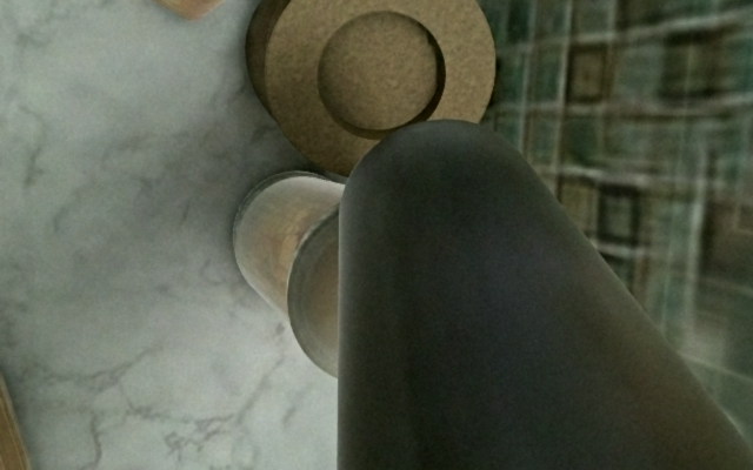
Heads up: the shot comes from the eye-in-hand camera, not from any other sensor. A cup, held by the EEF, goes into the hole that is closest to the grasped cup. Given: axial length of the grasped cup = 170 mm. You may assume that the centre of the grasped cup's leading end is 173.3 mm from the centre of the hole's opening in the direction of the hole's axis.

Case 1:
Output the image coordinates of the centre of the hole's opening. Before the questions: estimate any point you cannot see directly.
[382, 79]
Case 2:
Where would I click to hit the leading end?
[437, 212]
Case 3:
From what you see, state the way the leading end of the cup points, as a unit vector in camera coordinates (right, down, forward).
[-0.10, -0.53, 0.84]
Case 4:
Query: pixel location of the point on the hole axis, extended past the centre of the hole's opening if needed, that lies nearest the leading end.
[438, 249]
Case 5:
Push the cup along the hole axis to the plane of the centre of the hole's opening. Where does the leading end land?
[380, 52]
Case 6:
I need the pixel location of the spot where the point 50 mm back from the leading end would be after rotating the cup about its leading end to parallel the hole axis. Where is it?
[470, 302]
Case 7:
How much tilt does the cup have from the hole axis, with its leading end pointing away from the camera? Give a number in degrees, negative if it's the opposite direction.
1.1
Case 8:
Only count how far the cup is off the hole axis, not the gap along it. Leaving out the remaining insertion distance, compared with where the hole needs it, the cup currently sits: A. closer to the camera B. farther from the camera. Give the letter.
A
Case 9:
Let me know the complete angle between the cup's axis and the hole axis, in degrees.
1.1 deg
